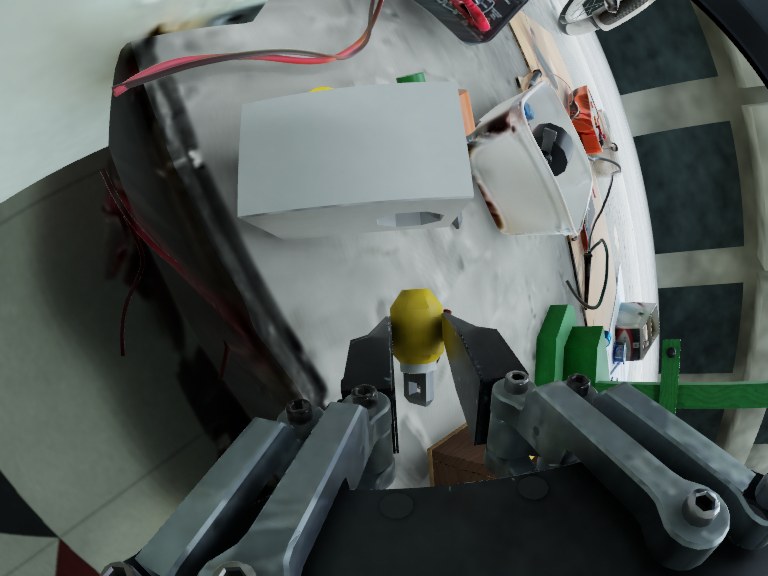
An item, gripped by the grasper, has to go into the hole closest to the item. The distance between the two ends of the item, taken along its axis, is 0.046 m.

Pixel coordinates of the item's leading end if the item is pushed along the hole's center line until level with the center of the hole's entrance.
(409, 220)
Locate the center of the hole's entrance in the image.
(410, 219)
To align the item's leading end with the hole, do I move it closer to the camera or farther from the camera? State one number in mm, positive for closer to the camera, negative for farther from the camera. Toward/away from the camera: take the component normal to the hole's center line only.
+2.2
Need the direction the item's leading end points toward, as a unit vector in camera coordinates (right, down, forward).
[-0.04, -1.00, -0.01]
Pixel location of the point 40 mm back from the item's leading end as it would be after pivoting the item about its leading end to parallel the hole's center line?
(421, 389)
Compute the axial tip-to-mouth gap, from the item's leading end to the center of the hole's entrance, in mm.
26.5 mm
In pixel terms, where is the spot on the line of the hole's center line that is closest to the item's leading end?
(415, 288)
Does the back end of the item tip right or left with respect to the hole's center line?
Left
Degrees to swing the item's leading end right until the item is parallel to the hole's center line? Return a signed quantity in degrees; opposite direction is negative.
-2
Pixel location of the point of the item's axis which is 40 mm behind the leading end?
(418, 389)
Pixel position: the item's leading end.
(415, 288)
